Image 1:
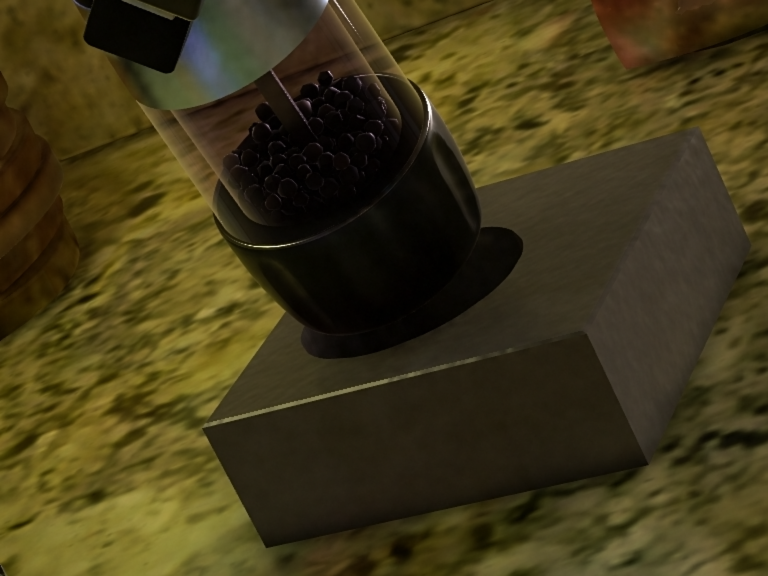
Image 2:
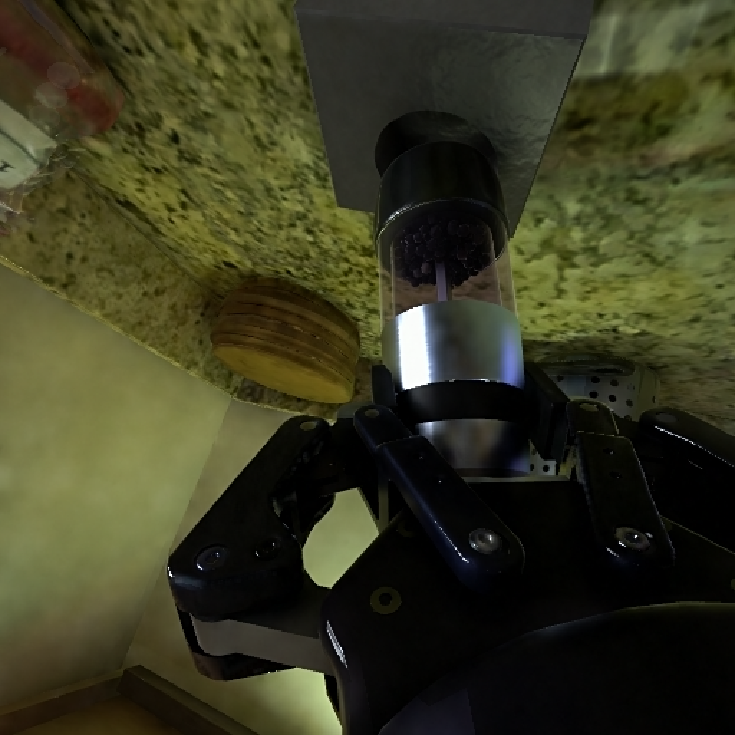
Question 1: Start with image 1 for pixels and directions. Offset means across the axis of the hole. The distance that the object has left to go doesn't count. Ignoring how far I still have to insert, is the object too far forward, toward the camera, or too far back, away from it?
It's too far forward.
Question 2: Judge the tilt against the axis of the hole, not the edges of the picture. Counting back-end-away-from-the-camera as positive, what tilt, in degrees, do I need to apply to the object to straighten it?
16.0 degrees
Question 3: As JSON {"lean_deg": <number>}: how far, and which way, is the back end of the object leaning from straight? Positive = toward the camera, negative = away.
{"lean_deg": 16.0}
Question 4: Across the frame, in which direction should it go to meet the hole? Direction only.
right
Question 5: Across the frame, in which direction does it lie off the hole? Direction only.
left
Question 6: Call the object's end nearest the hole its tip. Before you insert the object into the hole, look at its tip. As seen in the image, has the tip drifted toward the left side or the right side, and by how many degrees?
The right side, 6.5 degrees
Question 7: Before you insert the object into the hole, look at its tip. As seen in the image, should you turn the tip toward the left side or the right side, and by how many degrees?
The left side, 6.5 degrees
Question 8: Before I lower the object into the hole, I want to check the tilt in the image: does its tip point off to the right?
Yes
